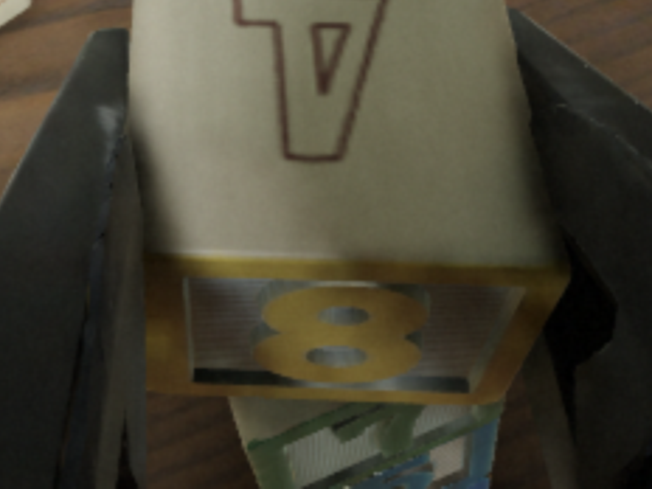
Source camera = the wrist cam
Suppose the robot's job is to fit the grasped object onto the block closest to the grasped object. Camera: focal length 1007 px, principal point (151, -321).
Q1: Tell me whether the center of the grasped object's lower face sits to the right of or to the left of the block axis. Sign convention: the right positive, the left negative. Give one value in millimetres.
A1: -1

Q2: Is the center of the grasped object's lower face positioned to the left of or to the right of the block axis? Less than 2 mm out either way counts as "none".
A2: none

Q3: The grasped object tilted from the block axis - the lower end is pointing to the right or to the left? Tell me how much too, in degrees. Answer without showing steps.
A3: 7 degrees left

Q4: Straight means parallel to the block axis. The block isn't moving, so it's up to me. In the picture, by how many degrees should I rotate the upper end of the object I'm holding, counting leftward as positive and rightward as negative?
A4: 7°

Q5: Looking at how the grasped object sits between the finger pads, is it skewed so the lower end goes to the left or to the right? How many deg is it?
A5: 1 degree right

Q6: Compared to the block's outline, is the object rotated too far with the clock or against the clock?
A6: with

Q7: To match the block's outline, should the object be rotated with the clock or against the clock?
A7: against

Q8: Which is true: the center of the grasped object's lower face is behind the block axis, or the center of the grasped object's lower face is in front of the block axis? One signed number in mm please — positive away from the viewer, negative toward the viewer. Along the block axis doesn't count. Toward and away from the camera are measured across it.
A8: -5

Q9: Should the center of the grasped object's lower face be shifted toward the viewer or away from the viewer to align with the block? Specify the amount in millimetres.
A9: 5 mm away

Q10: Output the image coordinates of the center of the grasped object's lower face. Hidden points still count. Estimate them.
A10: (305, 215)

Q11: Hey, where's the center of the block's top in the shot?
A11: (320, 238)

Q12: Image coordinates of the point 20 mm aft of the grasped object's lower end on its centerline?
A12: (317, 113)

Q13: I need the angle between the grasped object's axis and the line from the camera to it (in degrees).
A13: 22

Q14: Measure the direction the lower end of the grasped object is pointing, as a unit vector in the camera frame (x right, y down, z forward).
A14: [0.05, 0.76, 0.64]

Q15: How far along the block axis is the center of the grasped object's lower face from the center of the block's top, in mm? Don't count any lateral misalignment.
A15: 20 mm

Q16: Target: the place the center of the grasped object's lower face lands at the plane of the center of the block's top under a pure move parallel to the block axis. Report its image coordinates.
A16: (319, 292)

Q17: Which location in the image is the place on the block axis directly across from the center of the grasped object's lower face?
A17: (307, 157)

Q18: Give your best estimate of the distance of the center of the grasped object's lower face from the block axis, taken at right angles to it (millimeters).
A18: 6

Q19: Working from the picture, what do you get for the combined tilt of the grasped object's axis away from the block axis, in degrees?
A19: 7
